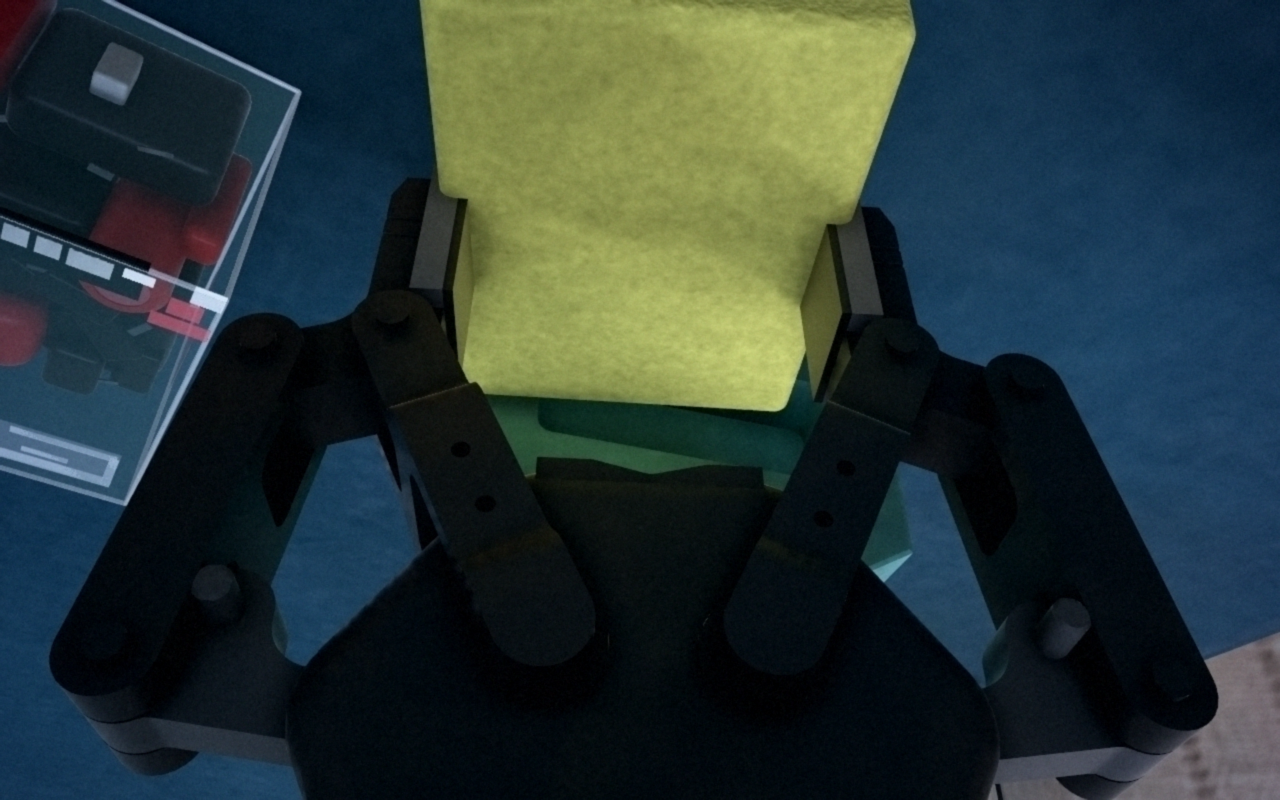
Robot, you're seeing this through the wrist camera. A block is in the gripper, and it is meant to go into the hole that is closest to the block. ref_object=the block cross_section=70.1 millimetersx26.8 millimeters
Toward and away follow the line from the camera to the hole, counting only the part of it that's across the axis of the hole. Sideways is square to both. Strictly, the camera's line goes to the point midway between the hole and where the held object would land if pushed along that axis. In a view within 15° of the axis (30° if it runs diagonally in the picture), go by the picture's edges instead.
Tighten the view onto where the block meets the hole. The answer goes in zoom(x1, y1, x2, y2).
zoom(140, 0, 920, 780)
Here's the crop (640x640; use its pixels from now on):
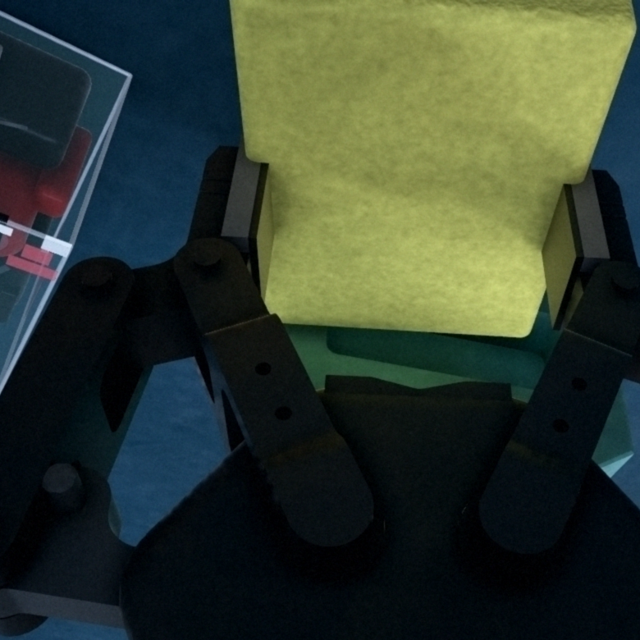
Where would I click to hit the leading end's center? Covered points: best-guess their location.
(398, 293)
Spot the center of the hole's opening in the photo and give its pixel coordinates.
(455, 333)
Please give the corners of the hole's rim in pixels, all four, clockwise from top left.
(332, 269), (569, 317), (580, 398), (325, 351)
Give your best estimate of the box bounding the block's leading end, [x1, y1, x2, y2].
[263, 247, 528, 341]
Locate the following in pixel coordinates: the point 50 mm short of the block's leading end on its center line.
(414, 159)
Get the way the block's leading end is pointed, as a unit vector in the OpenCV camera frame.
[-0.08, 0.56, 0.82]
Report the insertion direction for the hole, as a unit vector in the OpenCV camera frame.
[-0.28, 0.59, 0.75]
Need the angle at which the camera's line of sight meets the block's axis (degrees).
37°
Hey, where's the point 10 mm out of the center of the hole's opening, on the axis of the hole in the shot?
(467, 311)
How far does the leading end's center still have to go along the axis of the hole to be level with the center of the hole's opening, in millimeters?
8 mm
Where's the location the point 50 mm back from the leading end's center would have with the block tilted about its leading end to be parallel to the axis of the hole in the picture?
(459, 155)
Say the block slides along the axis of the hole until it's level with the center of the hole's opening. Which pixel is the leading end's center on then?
(390, 311)
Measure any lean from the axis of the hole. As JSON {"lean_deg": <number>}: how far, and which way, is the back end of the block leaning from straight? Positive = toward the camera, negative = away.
{"lean_deg": 8}
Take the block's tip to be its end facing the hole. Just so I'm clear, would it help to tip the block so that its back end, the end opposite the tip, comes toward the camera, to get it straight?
No
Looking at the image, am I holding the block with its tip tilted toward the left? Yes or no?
No
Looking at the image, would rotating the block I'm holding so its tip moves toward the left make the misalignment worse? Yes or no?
No
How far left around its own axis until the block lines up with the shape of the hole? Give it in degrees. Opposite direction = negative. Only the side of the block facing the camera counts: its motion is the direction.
0
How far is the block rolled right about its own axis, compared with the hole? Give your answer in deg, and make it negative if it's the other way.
0
